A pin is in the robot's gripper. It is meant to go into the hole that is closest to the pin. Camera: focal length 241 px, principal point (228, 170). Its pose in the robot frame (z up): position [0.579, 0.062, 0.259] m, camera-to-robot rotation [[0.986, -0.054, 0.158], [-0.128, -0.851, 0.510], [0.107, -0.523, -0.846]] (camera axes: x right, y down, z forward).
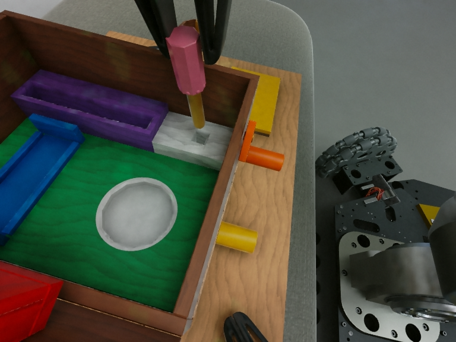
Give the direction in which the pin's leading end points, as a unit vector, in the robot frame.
[0.13, 0.09, -0.99]

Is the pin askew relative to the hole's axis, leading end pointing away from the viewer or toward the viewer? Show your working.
If it were straight, the pin would be seen about 42° from end-on
It's seen about 37° from end-on
Its tail end leans 42 - 37 = 5° toward the viewer, so its leading end points away from the viewer
So: away

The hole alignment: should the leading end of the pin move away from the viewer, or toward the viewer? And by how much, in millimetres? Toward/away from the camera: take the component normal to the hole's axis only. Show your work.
Leading end at (200, 126), hole at (200, 136)
Gap along the axis ≈ 8.9 mm
Pushed straight in, it lands at (199, 137)
Its miss has a component of 0.4 px toward the viewer
Scale that way ≈ 1.37 px/mm
Offset = 0.4 / 1.37 = 0.3 mm
So: away, 0.3 mm

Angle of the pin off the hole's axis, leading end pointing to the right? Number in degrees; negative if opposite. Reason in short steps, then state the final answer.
Leading end at (200, 126)
50 mm back along its center line: (183, 40)
If it were straight, that would be at (201, 33)
The difference has a component of 17.4 px to the left
At about 2.84 px/mm, that's 17.4 / 2.84 = 6.1 mm
Its tail end leans asin(6.1 / 50) = 7° that way, so its leading end points to the right
So: 7

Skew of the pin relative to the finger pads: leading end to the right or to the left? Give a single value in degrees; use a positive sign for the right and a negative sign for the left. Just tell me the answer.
-2

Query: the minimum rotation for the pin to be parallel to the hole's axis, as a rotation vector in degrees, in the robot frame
[-5, 7, 0]

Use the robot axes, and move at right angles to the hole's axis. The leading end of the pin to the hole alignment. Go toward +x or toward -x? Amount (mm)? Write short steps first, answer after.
Move to the right ≈ 0.2 mm, along [1.00, -0.08, 0.00]
Move away from the viewer ≈ 0.3 mm, along [0.08, 1.00, 0.00]
x: 0.2 × 1.0 + 0.3 × 0.08 = 0.2 mm
So: +x, 0.2 mm
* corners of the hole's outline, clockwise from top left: (195, 129), (209, 133), (205, 144), (190, 140)
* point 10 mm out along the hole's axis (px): (200, 124)
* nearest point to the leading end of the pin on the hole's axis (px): (200, 126)
